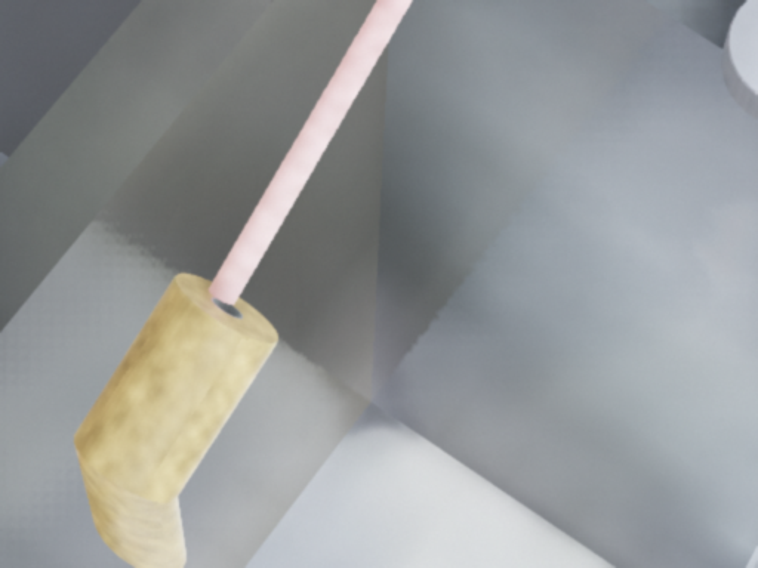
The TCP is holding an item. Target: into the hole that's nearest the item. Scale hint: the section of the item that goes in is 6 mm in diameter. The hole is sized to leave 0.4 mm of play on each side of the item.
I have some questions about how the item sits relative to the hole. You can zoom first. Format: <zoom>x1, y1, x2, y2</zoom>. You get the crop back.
<zoom>140, 150, 310, 320</zoom>
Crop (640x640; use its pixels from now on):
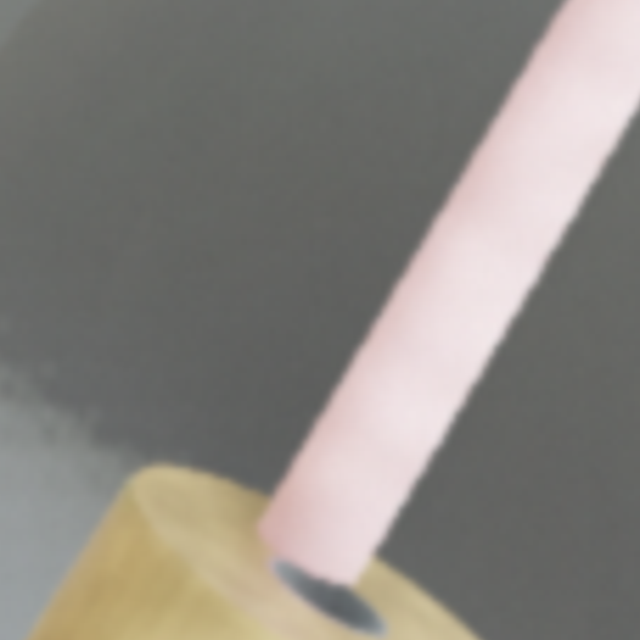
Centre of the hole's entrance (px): (328, 596)
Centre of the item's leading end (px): (306, 554)
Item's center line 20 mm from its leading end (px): (493, 236)
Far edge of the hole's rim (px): (337, 582)
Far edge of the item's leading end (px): (314, 541)
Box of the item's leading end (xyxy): [256, 523, 356, 585]
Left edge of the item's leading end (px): (256, 525)
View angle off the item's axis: 75 deg
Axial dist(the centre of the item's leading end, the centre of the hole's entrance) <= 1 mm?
Yes
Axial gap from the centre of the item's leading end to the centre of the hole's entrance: 1 mm
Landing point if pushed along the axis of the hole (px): (299, 564)
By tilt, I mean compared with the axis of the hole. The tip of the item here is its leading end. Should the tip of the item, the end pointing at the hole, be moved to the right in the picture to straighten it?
No
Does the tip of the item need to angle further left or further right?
Further left
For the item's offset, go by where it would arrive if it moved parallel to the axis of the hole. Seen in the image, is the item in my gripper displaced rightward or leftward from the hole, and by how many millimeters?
Leftward, 2 mm
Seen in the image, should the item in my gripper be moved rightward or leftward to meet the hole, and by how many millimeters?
Rightward, 2 mm
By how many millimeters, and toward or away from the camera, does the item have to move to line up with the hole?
2 mm toward the camera.
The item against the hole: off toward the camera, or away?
away
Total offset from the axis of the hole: 3 mm
